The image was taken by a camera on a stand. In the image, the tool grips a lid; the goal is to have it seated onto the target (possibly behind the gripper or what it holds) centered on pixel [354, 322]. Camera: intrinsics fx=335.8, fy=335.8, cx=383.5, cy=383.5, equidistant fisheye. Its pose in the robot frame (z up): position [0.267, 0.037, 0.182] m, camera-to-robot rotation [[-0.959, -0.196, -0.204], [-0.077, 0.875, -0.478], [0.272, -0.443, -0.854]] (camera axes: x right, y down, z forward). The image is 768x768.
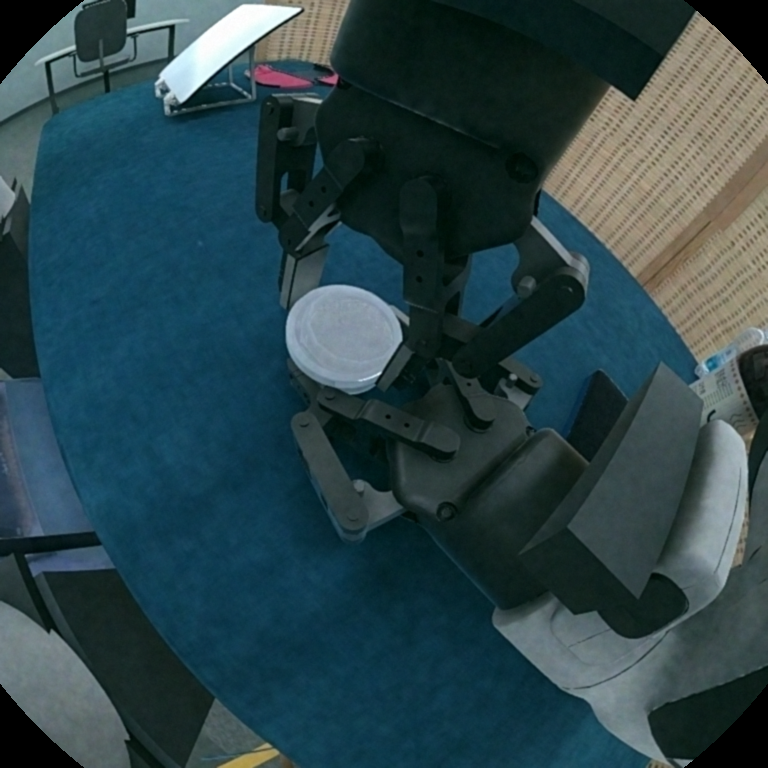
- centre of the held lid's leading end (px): (343, 336)
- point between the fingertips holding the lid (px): (342, 335)
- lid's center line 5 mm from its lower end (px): (345, 330)
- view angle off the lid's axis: 35°
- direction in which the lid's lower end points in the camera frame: [-0.26, 0.42, 0.87]
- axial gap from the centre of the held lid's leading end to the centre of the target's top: 3.8 mm
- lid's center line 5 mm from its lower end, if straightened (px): (345, 330)
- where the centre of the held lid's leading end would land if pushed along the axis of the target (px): (342, 340)
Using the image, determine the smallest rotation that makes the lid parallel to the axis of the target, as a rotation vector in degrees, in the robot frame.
[1, -1, 0]
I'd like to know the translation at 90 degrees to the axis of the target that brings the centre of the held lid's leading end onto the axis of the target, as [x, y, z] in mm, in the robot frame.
[-5.2, -13.6, 0.0]
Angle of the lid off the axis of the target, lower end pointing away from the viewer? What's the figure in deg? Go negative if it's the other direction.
1
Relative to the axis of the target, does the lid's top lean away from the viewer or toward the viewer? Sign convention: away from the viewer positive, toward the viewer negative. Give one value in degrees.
-1
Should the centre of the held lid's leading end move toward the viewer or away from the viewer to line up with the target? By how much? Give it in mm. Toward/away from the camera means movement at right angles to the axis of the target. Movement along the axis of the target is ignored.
away, 14.1 mm
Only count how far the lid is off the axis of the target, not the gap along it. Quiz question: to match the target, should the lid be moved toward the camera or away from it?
Away from it
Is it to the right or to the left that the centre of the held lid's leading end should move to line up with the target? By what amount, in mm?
right, 3.6 mm
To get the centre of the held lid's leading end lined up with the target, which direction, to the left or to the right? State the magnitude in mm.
right, 3.6 mm
